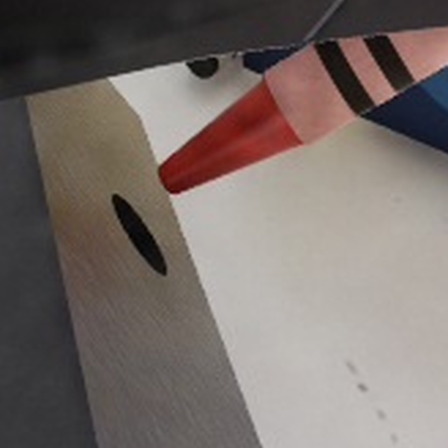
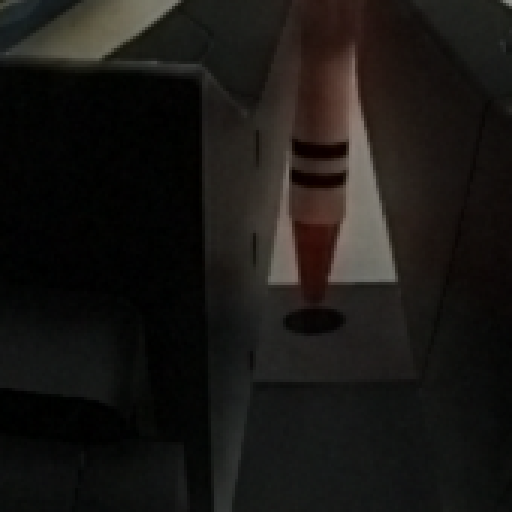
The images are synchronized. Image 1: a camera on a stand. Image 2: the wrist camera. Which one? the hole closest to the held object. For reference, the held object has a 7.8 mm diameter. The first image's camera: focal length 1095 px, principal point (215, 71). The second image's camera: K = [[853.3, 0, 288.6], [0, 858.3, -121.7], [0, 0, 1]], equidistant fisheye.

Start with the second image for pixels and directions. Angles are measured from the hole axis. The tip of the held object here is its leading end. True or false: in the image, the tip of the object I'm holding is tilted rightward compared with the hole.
False
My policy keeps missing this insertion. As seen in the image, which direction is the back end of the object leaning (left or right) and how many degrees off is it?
Right, 5 degrees
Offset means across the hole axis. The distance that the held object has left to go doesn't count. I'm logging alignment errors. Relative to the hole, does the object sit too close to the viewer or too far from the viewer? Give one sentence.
It sits too close to the viewer.
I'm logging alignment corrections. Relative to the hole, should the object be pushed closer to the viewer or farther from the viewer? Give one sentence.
It should be pushed farther from the viewer.
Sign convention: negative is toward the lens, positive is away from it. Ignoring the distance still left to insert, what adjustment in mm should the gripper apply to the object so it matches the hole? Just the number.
3.8
